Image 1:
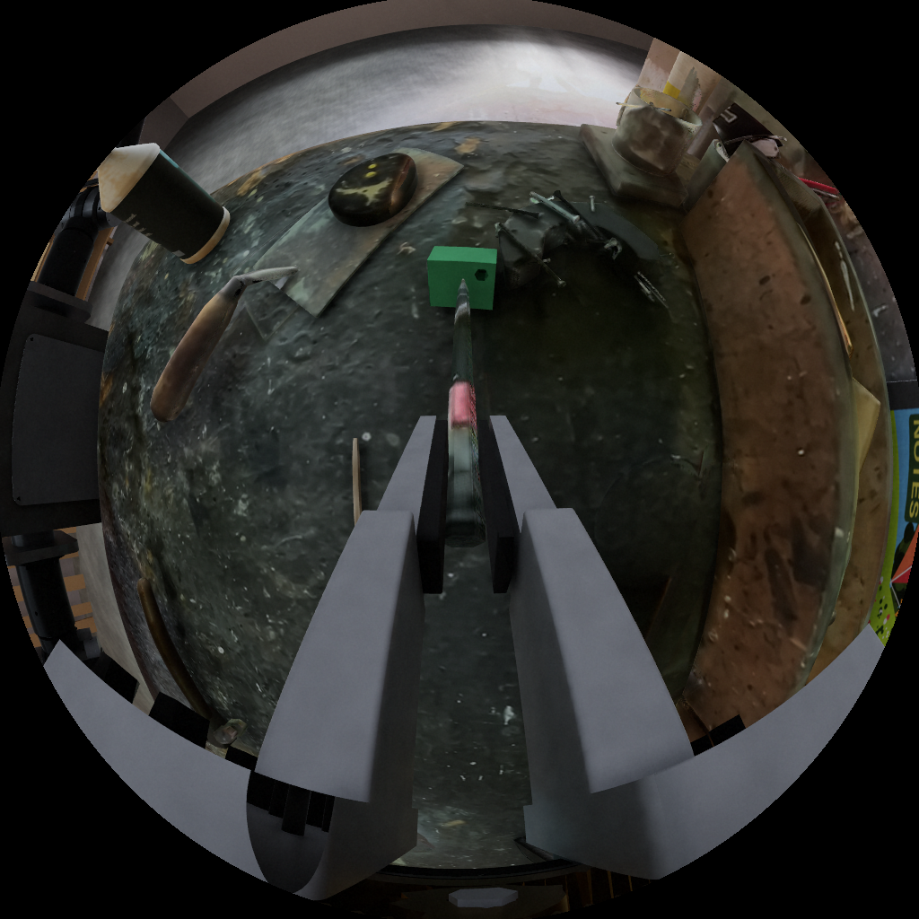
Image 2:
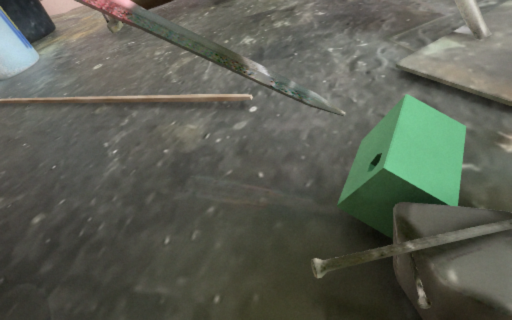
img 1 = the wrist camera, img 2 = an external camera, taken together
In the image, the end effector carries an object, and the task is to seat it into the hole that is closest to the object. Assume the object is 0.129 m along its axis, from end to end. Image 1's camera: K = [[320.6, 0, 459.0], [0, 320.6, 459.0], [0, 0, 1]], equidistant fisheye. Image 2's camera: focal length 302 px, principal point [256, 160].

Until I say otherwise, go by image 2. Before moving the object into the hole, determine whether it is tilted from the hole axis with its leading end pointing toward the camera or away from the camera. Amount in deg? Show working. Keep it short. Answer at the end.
Leading end at [344, 114]
50 mm back along its center line: [211, 52]
If it were straight, that would be at [218, 43]
The difference has a component of 3.5 px toward the camera
At about 1.03 px/mm, that's 3.5 / 1.03 = 3.4 mm
Its back end leans asin(3.4 / 50) = 4° that way, so its leading end points away from the camera
=> 4 deg away
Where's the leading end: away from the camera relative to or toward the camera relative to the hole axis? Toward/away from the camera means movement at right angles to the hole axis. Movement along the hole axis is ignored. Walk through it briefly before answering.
Image 2: leading end at [344, 114], hole at [374, 162]
Image 1: leading end at [463, 279], hole at [481, 275]
Let g be the gap along the axis, d the offset away from image 2's camera, and s the offset downward in image 2
s ≈ -8.8 mm
In image 2 it looks 16.4 mm out along the axis: 0.96 g + 0.27 d + 0.01 s = 16.4
In image 1 it looks -8.8 mm across the axis (right is positive): -0.67 d + 0.74 s = -8.8
Solving: g = 16.2 mm, d = 3.4 mm
=> away
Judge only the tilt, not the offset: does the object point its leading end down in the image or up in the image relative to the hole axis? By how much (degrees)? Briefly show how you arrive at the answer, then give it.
Leading end at [344, 114]
50 mm back along its center line: [211, 52]
If it were straight, that would be at [218, 43]
The difference has a component of 11.1 px down in the image
At about 3.01 px/mm, that's 11.1 / 3.01 = 3.7 mm
Its back end leans asin(3.7 / 50) = 4° that way, so its leading end points up in the image
=> 4 deg up
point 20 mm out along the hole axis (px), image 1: [479, 290]
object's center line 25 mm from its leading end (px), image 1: [463, 303]
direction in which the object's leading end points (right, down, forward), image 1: [0.01, -0.85, 0.53]
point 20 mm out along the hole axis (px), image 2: [321, 132]
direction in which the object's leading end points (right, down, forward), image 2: [0.91, 0.43, -0.01]
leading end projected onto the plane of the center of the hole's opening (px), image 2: [387, 138]
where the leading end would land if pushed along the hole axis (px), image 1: [466, 267]
